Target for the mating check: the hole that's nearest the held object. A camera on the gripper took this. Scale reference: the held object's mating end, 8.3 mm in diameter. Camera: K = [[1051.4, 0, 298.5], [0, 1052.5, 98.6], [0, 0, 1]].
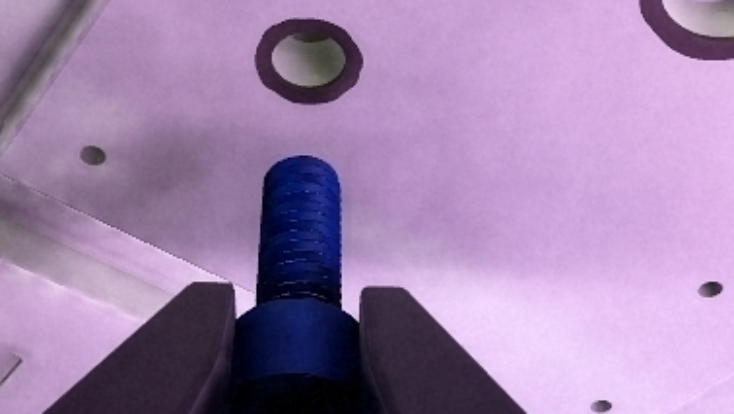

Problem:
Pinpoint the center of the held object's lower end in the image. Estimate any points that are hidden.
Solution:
(302, 183)
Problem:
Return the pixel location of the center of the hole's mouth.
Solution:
(308, 62)
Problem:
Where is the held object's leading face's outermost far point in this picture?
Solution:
(301, 210)
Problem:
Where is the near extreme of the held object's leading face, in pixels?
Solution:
(303, 155)
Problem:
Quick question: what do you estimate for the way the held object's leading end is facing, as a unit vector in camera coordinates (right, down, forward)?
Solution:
[0.02, -0.66, 0.75]
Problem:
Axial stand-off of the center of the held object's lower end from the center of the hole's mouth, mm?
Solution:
18 mm
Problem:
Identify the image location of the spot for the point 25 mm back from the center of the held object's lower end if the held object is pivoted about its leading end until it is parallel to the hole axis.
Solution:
(293, 380)
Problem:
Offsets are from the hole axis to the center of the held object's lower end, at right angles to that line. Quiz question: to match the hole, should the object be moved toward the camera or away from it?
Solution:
Toward it
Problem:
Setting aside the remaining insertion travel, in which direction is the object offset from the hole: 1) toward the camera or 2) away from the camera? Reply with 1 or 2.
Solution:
2
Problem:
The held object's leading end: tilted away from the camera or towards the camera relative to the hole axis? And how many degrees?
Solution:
Towards, 1.7 degrees
